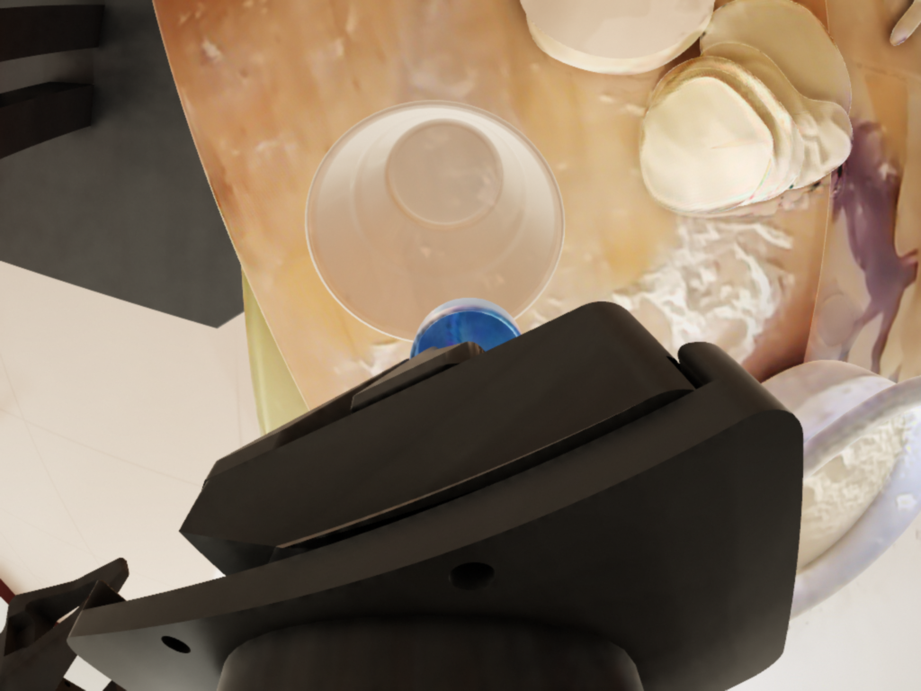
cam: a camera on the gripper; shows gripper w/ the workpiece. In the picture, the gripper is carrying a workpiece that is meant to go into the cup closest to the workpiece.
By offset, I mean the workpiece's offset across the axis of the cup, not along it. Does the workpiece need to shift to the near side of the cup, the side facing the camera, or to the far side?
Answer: near
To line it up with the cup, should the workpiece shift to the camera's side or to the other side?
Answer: the camera's side
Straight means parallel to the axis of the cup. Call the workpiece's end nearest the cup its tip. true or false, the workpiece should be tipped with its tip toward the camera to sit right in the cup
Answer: true
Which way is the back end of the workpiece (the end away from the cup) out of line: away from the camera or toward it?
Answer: Toward it
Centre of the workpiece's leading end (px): (469, 351)
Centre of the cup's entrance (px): (432, 233)
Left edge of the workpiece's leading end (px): (413, 347)
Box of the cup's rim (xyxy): [308, 104, 560, 342]
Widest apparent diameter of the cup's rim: 254 px
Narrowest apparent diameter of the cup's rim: 236 px
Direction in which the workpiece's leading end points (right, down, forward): [0.02, -0.30, 0.95]
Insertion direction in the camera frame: [0.01, -0.55, 0.84]
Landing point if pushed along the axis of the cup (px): (469, 339)
